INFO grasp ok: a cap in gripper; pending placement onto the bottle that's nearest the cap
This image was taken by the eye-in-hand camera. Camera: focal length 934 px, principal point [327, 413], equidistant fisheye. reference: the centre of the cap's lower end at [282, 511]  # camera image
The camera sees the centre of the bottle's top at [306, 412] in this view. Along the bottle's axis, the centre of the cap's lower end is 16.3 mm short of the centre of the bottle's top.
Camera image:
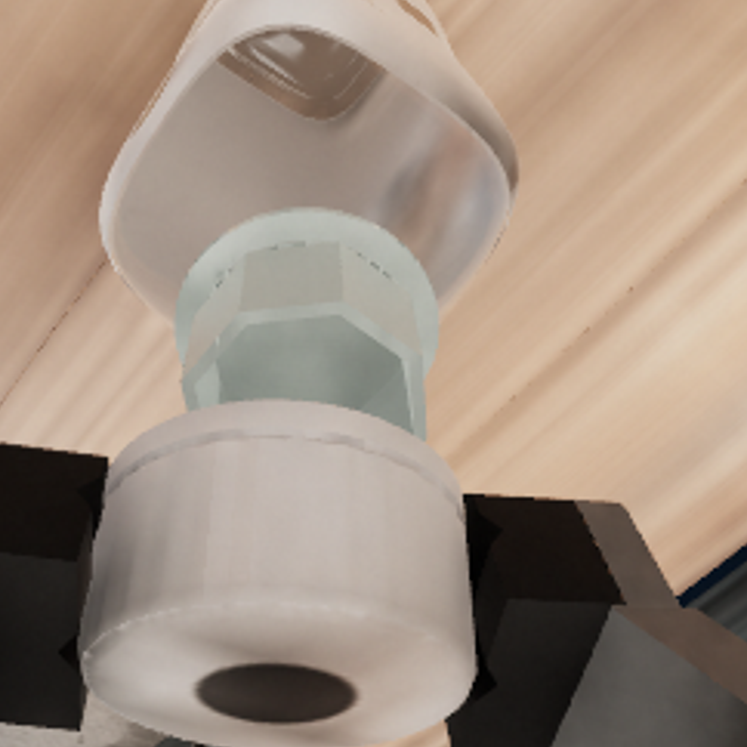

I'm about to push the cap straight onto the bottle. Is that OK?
No. Swing the cap's tail end 16° to the near side, pivoting on its leading end. Move the cap 2 mm right. Then slide it straight on.
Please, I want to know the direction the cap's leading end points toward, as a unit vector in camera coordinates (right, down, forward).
[0.01, -0.78, 0.63]
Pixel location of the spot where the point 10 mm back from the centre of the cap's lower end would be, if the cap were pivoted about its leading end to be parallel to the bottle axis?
[280, 593]
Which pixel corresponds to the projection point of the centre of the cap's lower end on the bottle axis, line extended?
[306, 517]
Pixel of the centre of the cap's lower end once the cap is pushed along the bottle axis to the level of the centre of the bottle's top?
[285, 406]
